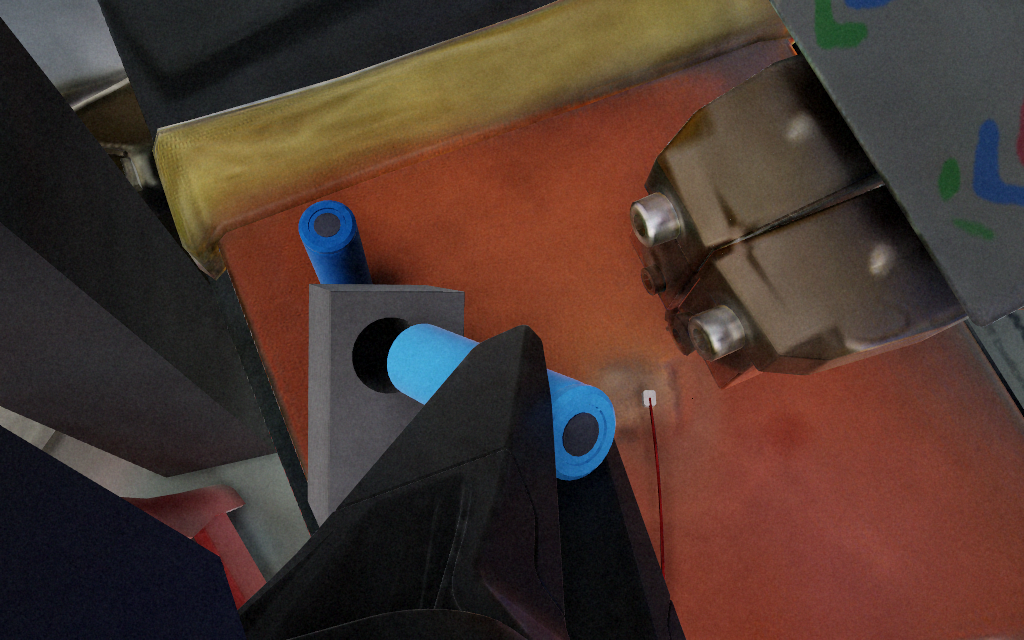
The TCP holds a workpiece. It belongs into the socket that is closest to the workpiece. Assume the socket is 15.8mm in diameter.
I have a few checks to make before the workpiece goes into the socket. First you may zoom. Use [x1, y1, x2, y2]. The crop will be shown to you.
[320, 270, 500, 450]
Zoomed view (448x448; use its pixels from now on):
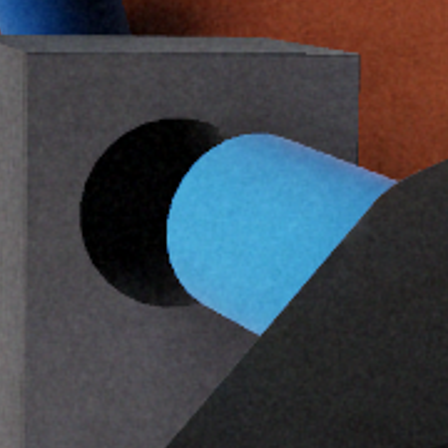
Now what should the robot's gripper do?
Swing the workpiece's rear end 13.5 degrees left and 6.2 degrees up in the image, pivoting on its leading end. Shift the workpiece 2 mm left and 1 mm down in the image. Then guide it straight in.
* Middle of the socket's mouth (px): (175, 213)
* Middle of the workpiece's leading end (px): (245, 221)
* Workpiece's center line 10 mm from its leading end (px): (309, 251)
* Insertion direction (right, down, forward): [-0.36, -0.08, 0.93]
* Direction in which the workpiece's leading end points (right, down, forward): [-0.56, -0.18, 0.81]
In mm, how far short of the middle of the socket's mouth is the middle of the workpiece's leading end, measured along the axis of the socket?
Unclear from nearly end-on: probably 0 to 17 mm. A look from the side would settle it.
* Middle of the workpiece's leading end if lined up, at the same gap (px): (214, 235)
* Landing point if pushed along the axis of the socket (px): (203, 200)
